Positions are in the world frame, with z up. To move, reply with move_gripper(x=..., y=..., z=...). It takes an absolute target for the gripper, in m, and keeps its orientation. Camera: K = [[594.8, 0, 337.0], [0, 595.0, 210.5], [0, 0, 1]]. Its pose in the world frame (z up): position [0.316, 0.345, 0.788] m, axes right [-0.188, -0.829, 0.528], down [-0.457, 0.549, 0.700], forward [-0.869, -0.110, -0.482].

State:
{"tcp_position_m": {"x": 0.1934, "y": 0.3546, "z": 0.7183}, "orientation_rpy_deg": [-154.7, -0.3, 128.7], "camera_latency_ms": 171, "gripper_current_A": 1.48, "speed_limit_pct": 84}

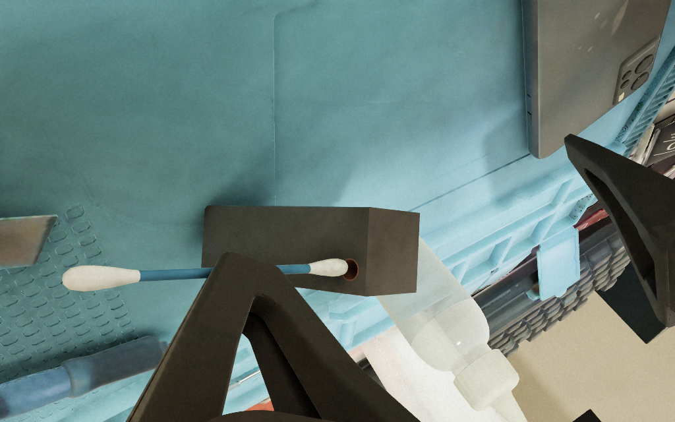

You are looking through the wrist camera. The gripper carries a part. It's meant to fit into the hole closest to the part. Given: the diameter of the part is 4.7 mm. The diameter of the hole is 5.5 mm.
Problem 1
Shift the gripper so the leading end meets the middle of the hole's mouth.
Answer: move_gripper(x=0.1917, y=0.3540, z=0.7188)
